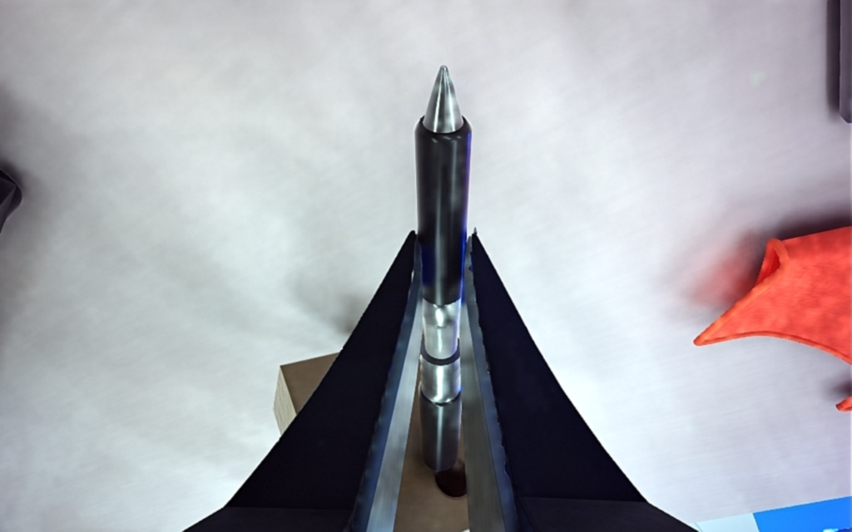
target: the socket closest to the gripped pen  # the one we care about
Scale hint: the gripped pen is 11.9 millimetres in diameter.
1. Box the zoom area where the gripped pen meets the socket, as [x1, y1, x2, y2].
[370, 352, 550, 532]
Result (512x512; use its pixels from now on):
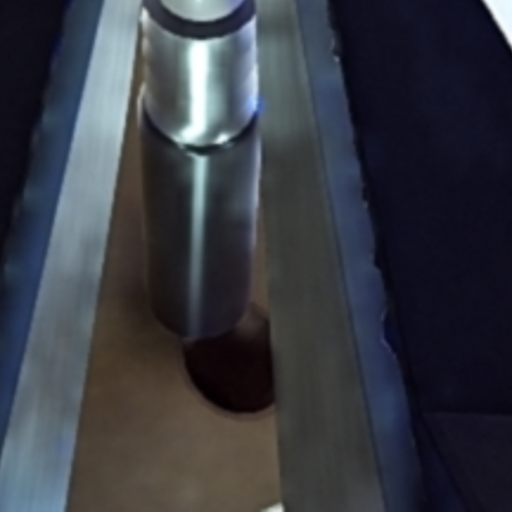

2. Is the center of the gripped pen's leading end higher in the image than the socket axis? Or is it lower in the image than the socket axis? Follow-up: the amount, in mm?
higher, 6.2 mm

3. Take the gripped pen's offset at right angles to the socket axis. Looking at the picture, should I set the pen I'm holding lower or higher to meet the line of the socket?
lower

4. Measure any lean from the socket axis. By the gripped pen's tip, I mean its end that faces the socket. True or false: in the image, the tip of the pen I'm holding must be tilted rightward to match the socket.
False

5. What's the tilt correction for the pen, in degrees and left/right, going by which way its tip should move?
16° left

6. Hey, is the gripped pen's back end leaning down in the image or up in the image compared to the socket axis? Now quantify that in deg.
up, 1°

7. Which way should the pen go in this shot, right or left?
It should go right.

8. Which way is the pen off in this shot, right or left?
It's off to the left.
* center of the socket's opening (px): (236, 357)
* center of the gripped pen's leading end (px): (198, 292)
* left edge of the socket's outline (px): (182, 350)
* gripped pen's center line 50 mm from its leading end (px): (201, 36)
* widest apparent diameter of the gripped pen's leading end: 106 px
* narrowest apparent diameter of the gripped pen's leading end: 99 px
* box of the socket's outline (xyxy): [183, 303, 289, 413]
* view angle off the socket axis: 30°
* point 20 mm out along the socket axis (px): (295, 277)
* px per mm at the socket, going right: 8.6
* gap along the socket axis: 1.6 mm
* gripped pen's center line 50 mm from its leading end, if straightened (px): (355, 52)
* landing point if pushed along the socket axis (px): (194, 299)
